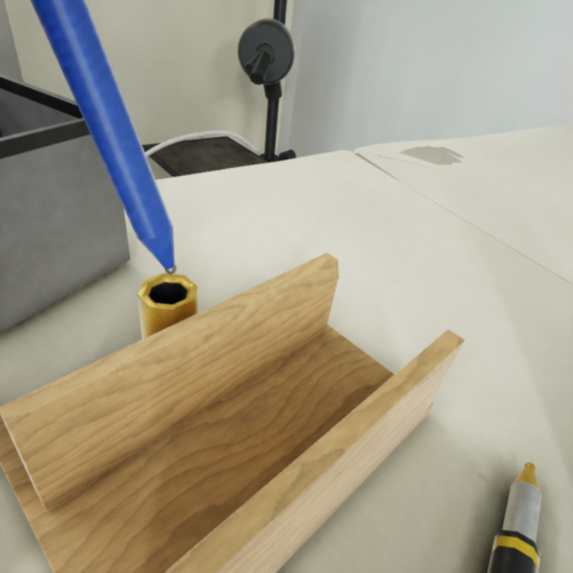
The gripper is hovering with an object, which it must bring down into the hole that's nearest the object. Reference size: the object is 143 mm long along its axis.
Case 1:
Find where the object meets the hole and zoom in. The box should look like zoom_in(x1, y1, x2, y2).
zoom_in(90, 160, 270, 340)
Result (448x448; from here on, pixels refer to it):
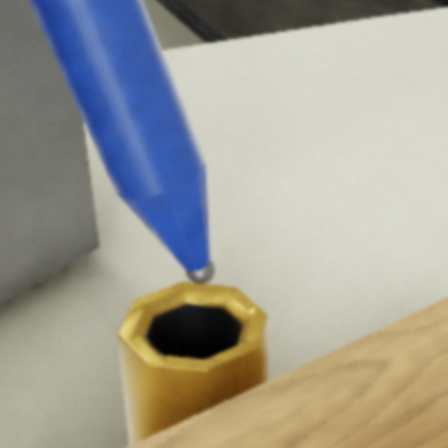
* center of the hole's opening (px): (194, 323)
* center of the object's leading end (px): (205, 281)
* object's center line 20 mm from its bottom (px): (144, 138)
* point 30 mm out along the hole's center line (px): (181, 106)
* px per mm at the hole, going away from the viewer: 5.0
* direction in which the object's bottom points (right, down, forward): [0.20, 0.81, 0.55]
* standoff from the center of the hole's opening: 3.9 mm
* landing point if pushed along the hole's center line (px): (206, 306)
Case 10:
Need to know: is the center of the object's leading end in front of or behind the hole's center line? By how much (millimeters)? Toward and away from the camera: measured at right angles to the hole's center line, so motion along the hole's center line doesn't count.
behind, 3.3 mm
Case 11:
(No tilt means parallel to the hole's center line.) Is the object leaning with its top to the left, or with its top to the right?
Top to the left
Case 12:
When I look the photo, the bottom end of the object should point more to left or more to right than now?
left
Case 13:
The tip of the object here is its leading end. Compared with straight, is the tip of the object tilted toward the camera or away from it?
The tip is tilted 8° toward the camera.
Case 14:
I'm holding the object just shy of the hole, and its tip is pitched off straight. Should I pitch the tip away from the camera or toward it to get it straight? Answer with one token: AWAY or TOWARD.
AWAY
